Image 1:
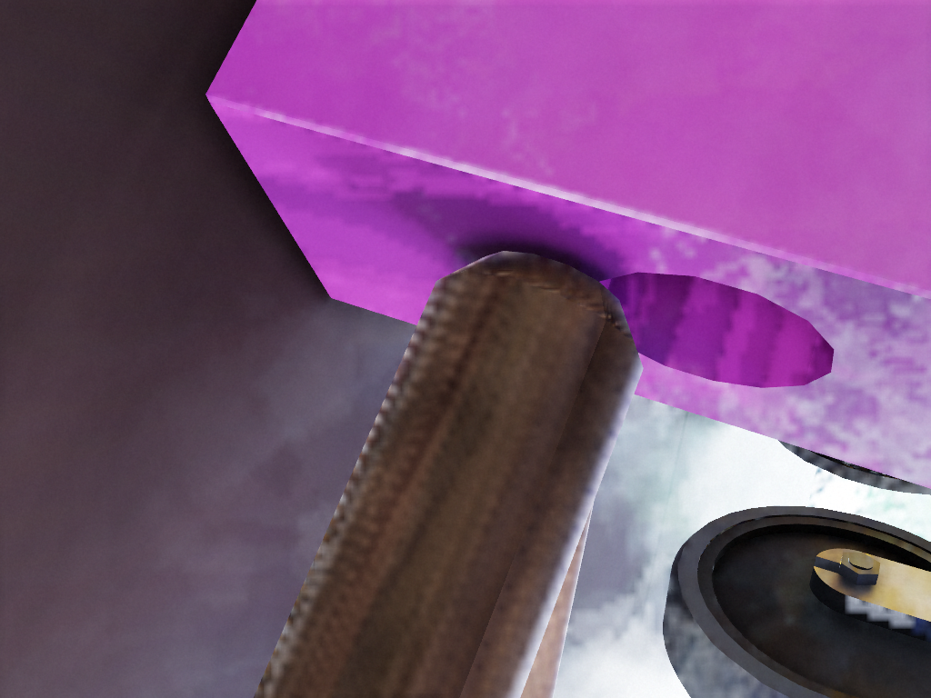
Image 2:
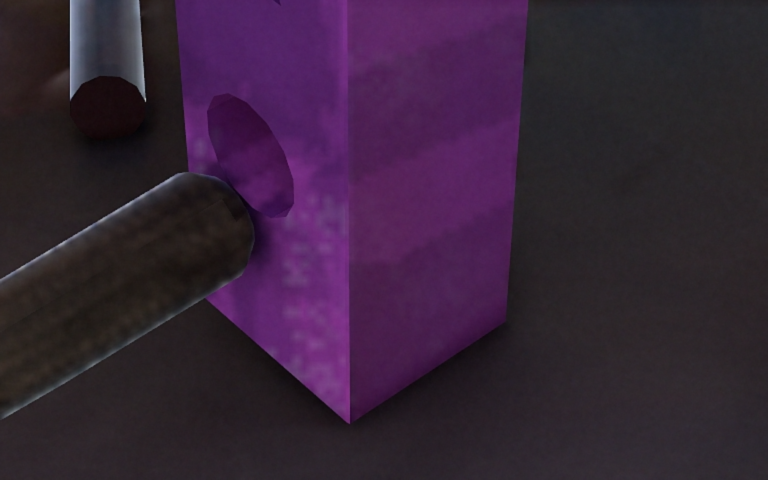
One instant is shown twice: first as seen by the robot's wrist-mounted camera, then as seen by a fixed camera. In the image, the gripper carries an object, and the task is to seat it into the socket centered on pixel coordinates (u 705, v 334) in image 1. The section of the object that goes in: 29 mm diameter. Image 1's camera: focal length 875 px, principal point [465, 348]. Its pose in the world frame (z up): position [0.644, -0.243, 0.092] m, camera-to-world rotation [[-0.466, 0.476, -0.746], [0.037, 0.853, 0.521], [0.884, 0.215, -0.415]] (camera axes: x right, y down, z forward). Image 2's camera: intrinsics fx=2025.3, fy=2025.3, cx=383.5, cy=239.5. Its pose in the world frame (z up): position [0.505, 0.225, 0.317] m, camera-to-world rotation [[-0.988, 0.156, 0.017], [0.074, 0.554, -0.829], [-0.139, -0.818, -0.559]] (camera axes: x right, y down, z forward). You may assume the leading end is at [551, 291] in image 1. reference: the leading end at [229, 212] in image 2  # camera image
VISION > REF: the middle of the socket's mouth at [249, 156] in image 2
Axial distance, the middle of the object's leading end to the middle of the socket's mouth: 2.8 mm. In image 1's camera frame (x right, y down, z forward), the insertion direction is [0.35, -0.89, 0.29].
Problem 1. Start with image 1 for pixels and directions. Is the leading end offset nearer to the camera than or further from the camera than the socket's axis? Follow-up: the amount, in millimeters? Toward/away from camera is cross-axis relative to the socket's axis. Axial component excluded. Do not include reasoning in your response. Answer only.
4.7 mm nearer
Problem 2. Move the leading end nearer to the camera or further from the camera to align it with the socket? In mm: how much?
4.7 mm further
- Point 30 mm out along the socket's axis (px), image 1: [638, 549]
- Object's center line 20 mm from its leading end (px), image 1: [495, 429]
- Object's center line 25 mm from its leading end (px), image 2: [146, 262]
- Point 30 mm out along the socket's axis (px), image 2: [147, 214]
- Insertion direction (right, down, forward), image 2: [0.75, -0.46, 0.48]
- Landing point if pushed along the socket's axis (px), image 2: [238, 207]
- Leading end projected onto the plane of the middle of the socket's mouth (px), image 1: [558, 273]
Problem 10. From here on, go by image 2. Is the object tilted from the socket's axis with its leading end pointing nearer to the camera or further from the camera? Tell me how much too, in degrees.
1 degree nearer
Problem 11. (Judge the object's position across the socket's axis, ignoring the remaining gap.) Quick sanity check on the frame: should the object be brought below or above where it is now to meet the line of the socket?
Above
